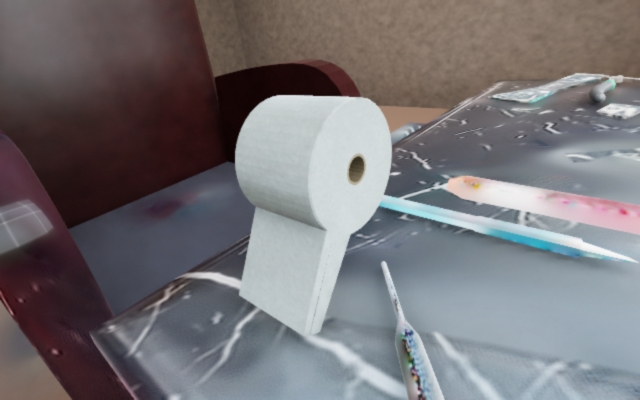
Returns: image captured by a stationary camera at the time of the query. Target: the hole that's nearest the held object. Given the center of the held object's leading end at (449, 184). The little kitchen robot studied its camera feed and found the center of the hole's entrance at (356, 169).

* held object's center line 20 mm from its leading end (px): (518, 197)
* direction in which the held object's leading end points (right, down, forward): [-0.74, -0.21, 0.64]
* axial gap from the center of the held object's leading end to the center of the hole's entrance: 34.0 mm
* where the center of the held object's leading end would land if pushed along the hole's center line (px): (362, 168)

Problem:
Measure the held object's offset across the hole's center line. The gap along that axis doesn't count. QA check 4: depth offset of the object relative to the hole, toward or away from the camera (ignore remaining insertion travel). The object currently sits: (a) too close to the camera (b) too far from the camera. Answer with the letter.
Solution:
b

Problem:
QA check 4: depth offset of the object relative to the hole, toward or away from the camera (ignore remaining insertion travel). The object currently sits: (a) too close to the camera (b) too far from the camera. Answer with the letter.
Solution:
b
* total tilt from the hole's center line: 1°
